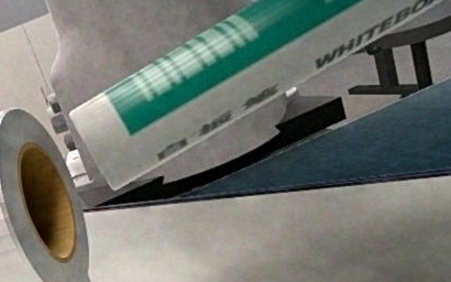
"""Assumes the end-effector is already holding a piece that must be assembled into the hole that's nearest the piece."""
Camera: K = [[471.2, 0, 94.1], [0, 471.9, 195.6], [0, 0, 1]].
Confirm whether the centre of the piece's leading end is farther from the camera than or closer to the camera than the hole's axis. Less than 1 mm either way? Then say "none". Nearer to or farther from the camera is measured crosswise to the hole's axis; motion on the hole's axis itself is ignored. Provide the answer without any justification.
farther

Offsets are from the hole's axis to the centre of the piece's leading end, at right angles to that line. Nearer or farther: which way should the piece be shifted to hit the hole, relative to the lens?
Nearer

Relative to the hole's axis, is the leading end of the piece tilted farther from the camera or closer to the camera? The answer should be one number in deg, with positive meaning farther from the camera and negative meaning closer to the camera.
-12

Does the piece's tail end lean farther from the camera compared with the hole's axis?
yes

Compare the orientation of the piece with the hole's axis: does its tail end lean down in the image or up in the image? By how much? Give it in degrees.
up, 12 deg

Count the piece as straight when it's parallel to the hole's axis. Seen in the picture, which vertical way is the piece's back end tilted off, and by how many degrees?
Up, 12°

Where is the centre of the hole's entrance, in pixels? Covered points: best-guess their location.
(49, 201)

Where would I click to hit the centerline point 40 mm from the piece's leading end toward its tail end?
(280, 41)

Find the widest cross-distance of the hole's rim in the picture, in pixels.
116 px

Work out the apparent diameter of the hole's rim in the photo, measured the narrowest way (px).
42 px

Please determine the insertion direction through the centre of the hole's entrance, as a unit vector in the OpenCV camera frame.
[-0.92, 0.29, 0.27]

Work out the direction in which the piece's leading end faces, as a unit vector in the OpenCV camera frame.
[-0.86, 0.50, 0.08]

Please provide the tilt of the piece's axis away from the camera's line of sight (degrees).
88 deg

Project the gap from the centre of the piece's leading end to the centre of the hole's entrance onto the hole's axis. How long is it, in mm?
7.1 mm

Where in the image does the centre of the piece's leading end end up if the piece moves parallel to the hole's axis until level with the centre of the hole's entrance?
(57, 164)

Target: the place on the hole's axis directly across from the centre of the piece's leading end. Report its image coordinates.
(87, 189)
